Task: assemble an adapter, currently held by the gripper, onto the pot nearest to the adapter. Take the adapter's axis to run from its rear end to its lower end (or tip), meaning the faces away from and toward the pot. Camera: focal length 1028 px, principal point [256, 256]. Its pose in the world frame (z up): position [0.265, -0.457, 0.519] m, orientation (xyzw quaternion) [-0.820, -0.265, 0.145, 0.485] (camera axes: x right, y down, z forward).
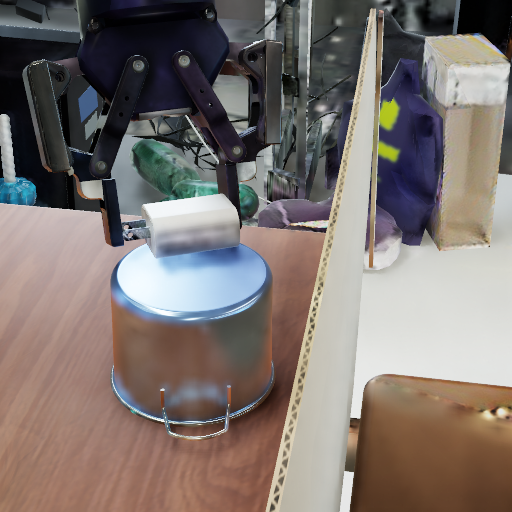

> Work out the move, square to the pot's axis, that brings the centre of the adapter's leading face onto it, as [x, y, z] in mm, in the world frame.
[12.7, -14.7, 0.0]
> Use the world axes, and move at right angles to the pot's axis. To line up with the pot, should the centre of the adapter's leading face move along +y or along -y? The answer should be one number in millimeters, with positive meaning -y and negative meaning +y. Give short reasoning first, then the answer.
Move right ≈ 0.7 mm, along [0.78, 0.62, 0.00]
Move farther from the camera ≈ -19.4 mm, along [-0.62, 0.78, 0.00]
y: 0.7 × 0.62 + -19.4 × 0.78 = -14.7 mm
Final answer: 14.7
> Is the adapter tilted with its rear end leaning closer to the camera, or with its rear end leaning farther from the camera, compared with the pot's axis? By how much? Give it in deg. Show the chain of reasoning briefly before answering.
Lower end at [191, 244]
20 mm back along its center line: [189, 211]
If it were straight, that would be at [191, 212]
The difference has a component of 1.9 px farther from the camera
At about 0.81 px/mm, that's 1.9 / 0.81 = 2.3 mm
Its rear end leans asin(2.3 / 20) = 7° that way, so its lower end points closer to the camera
Final answer: 7 degrees farther
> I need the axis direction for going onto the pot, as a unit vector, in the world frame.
[0.00, 0.00, -1.00]
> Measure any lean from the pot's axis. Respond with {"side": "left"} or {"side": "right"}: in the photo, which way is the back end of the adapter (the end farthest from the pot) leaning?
{"side": "left"}
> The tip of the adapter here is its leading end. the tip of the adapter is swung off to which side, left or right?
right
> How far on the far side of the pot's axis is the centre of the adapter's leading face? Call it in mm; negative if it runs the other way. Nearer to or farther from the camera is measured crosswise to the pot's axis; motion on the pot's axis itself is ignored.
19.4
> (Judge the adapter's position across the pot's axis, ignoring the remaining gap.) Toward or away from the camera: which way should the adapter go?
Toward the camera
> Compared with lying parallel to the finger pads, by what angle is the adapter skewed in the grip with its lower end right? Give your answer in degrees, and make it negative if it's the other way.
0
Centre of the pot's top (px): [193, 270]
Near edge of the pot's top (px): [193, 312]
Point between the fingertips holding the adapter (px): [174, 245]
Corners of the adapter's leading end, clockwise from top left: [145, 241], [224, 229], [239, 248], [156, 261]
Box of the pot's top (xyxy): [114, 233, 269, 312]
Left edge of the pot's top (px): [114, 271]
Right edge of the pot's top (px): [271, 269]
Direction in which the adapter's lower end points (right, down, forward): [0.04, 0.92, 0.38]
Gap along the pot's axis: 5.5 mm
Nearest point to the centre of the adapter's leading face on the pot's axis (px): [193, 261]
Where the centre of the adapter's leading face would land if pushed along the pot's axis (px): [191, 253]
